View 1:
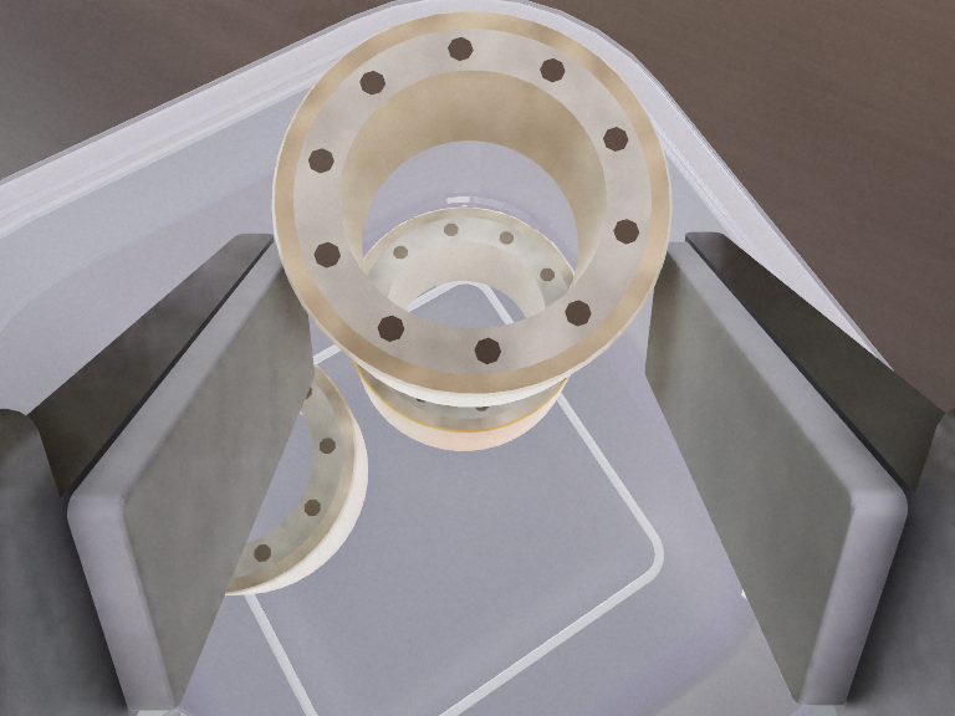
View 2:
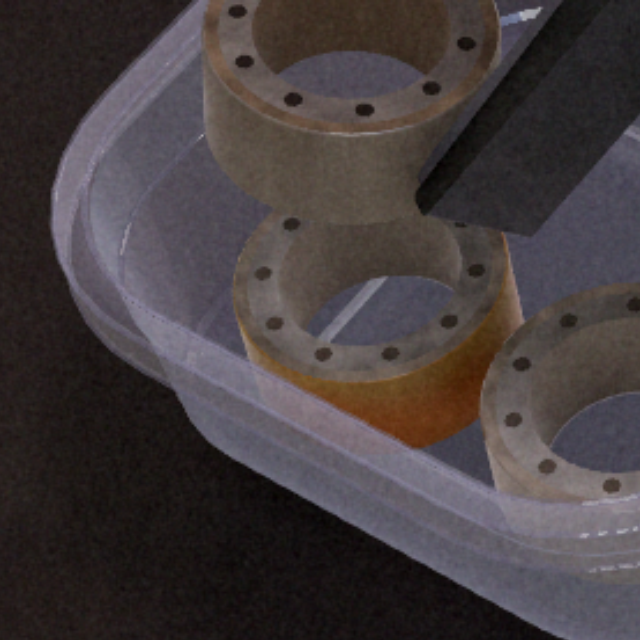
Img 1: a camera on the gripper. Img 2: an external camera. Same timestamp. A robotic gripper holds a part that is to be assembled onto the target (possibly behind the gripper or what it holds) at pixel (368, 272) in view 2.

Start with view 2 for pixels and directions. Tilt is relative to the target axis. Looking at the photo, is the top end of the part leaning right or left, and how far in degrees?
Right, 10°
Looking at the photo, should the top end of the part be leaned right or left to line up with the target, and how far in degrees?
Left, 10°
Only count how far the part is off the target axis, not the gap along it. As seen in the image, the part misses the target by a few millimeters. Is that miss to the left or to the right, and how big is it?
To the right, 3 mm
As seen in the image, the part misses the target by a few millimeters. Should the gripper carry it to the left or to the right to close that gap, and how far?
To the left, 3 mm
